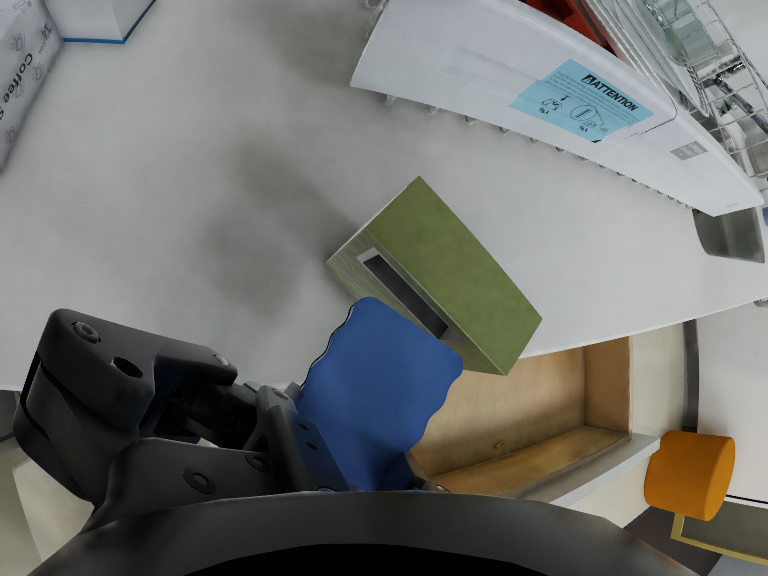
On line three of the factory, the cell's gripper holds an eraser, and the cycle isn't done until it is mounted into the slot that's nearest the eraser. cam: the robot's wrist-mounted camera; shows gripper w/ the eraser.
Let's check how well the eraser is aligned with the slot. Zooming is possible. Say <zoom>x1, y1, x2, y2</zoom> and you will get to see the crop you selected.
<zoom>230, 216, 590, 576</zoom>
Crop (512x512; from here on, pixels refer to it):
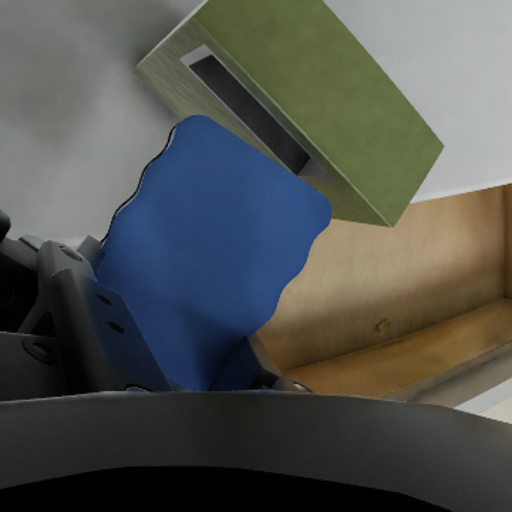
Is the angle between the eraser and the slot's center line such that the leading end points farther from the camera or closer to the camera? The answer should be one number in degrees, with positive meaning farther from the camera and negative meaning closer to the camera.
-8
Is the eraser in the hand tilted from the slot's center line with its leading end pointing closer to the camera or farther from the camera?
closer
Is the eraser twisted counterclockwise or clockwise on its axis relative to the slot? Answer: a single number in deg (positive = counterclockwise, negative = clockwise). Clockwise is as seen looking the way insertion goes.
9
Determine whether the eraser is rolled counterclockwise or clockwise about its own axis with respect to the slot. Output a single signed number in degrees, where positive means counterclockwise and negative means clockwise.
9
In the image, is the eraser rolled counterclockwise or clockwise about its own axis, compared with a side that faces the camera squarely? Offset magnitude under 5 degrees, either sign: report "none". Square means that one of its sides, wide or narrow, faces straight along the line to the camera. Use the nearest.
clockwise
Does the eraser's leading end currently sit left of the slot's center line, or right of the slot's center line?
right
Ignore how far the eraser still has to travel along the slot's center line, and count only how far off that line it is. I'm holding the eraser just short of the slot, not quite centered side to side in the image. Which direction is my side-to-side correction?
Leftward.
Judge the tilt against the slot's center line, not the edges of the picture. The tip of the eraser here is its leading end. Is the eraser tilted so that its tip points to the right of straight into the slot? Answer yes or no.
no
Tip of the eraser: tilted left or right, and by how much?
Left by 7°
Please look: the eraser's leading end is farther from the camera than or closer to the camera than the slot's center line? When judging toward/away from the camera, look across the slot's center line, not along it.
closer
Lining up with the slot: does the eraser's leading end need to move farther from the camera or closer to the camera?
farther
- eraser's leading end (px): (260, 156)
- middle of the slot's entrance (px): (257, 120)
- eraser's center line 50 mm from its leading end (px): (167, 298)
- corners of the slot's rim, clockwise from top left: (188, 66), (210, 52), (329, 176), (295, 175)
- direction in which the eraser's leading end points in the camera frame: [0.54, -0.81, 0.20]
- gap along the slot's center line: 10.5 mm
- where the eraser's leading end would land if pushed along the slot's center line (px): (281, 131)
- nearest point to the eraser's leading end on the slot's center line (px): (236, 144)
